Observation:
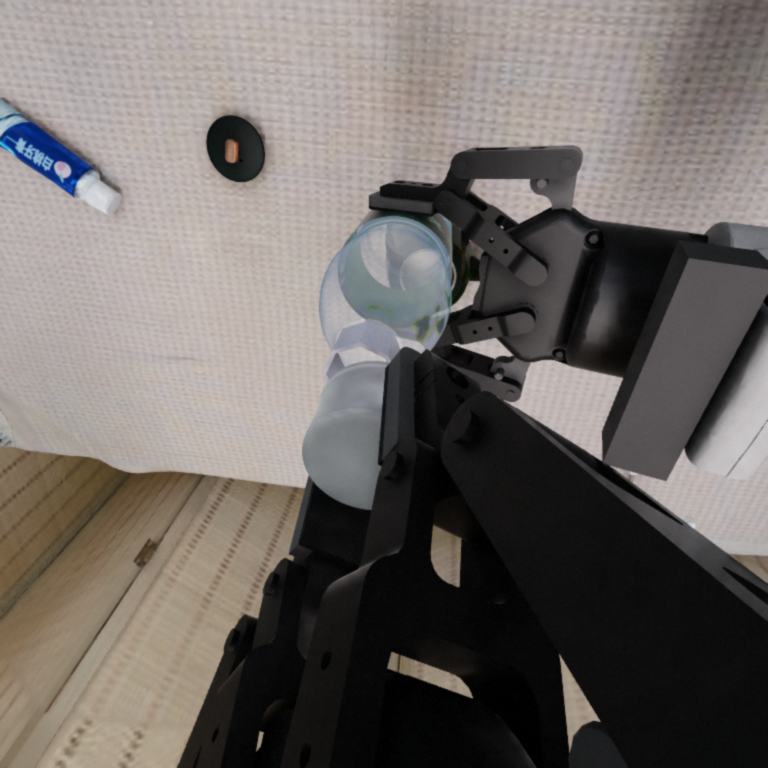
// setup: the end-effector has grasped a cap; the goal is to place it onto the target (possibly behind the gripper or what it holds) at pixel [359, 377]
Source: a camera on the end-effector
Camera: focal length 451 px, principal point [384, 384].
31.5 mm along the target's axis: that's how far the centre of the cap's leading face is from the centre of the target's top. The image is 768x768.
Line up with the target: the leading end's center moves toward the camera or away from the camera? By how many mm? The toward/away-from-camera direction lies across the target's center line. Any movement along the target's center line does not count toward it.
Away, 11 mm
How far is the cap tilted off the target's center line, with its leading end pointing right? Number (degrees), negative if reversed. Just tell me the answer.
1.9
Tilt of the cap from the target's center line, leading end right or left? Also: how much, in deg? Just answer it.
Right, 1.9 degrees
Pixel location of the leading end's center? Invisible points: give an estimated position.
[379, 413]
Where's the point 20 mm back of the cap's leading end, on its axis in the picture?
[365, 461]
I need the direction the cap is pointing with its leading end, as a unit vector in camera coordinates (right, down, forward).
[0.16, -0.53, 0.83]
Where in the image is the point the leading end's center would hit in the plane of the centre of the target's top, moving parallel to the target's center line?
[391, 358]
